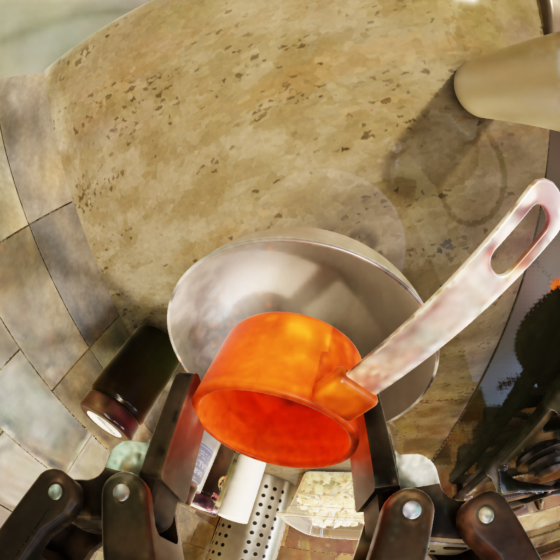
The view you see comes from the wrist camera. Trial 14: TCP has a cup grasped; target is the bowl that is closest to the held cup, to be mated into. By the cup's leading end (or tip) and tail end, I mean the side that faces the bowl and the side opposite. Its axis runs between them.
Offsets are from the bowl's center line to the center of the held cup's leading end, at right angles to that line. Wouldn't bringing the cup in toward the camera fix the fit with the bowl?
No

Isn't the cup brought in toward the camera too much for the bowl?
Yes

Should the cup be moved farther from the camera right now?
Yes
